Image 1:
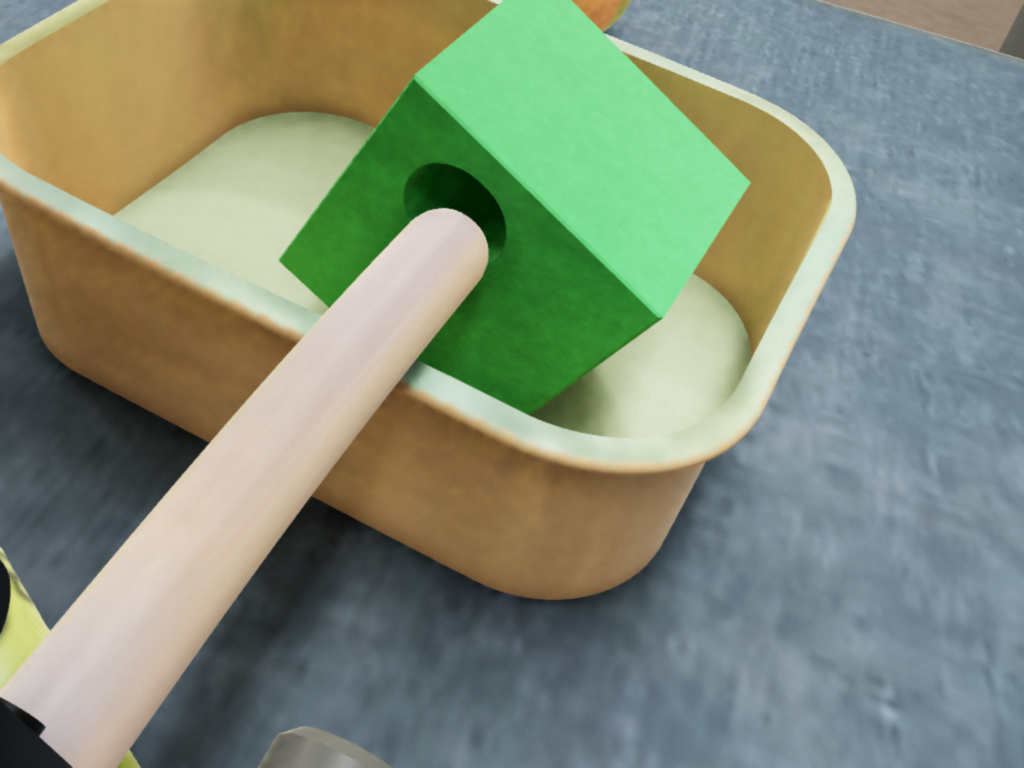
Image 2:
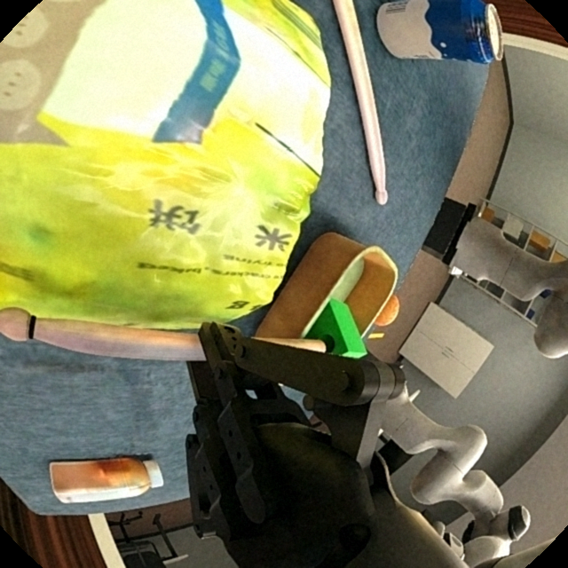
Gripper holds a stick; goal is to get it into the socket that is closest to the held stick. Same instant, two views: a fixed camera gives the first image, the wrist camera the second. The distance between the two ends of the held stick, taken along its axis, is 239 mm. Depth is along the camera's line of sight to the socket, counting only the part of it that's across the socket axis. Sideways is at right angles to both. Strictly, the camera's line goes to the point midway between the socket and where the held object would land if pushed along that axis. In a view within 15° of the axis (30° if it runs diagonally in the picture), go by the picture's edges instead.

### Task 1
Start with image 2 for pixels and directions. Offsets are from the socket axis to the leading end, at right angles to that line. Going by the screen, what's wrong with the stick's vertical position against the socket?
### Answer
It's low

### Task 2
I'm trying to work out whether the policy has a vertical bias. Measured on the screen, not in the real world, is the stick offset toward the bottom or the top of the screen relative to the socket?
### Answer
Bottom

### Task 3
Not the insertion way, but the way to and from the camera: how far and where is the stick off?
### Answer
1.1 mm too far from the camera

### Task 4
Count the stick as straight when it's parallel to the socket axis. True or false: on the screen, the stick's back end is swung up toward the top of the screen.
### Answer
False
